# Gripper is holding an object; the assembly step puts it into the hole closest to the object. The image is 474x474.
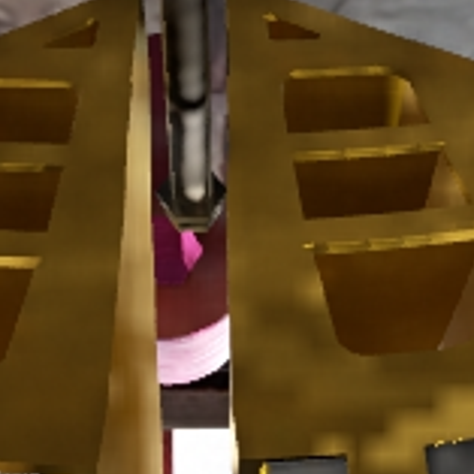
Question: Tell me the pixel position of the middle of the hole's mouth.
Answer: x=160, y=249
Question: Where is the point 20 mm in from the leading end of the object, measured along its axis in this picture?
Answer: x=188, y=106
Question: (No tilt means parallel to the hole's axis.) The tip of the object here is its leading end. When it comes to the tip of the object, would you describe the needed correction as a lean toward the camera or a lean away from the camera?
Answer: Away
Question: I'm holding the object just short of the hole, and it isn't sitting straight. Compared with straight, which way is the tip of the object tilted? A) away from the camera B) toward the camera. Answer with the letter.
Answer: B
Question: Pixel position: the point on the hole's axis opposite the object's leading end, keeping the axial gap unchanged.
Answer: x=157, y=224
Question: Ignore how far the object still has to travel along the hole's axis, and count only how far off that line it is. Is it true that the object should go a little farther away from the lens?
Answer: No
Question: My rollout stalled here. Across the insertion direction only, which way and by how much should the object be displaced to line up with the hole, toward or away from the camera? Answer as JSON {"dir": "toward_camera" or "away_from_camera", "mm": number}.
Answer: {"dir": "toward_camera", "mm": 1.4}
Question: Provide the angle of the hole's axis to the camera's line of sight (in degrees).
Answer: 19
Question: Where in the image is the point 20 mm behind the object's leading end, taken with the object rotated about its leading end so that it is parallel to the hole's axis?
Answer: x=192, y=148
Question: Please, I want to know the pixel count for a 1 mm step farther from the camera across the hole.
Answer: 6.7
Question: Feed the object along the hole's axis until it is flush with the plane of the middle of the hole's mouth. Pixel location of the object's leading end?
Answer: x=193, y=238
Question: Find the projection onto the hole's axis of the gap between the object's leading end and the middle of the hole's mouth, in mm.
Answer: 10.2
